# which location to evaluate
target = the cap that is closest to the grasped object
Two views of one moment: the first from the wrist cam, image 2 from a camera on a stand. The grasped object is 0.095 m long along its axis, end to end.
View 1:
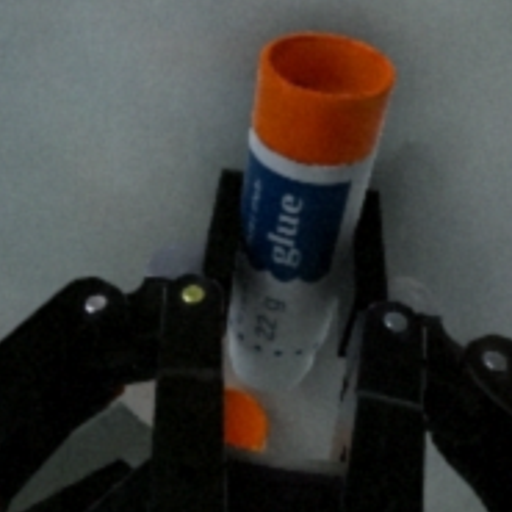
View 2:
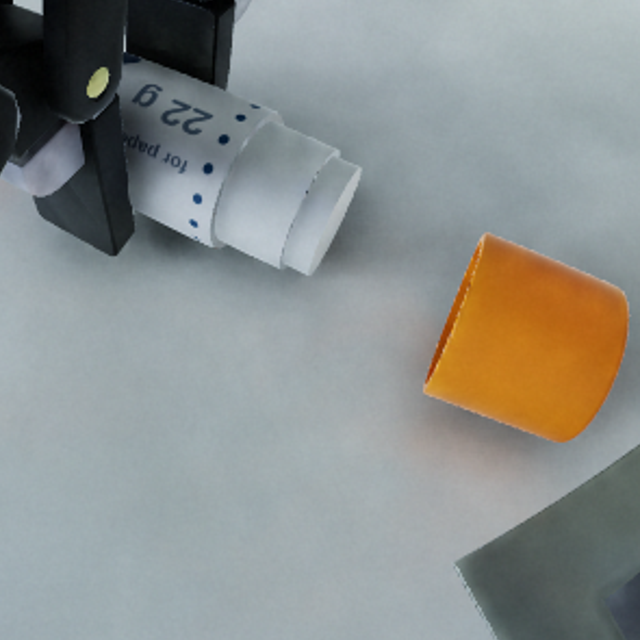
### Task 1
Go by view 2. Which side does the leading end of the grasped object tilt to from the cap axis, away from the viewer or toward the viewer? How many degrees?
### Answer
6.8 degrees away
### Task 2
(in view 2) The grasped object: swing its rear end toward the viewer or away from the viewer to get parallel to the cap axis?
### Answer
away
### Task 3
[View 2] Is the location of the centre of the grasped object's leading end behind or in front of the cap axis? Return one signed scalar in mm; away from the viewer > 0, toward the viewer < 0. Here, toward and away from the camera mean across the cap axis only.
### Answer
+8.0
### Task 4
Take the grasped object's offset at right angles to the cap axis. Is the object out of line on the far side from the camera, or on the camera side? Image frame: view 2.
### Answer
On the far side from the camera, 8.0 mm.
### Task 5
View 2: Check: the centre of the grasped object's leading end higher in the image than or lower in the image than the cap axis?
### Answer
higher
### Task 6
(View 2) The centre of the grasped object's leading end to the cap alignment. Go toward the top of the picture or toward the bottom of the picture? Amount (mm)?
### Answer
7.1 mm down
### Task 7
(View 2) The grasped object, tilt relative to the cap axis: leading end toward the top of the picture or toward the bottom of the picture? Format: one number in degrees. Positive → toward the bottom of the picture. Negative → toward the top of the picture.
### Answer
+4.8
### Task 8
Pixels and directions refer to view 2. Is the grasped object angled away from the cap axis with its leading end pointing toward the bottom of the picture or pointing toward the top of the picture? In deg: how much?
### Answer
4.8 degrees down
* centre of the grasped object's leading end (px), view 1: [269, 360]
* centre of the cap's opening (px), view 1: [222, 420]
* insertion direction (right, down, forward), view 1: [-0.11, 0.86, 0.50]
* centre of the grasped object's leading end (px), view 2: [335, 221]
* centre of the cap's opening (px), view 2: [453, 312]
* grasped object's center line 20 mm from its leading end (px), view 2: [237, 176]
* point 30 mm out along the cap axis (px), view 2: [282, 246]
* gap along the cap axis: 24.9 mm
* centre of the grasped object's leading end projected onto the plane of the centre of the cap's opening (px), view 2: [466, 271]
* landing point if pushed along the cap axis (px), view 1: [257, 420]
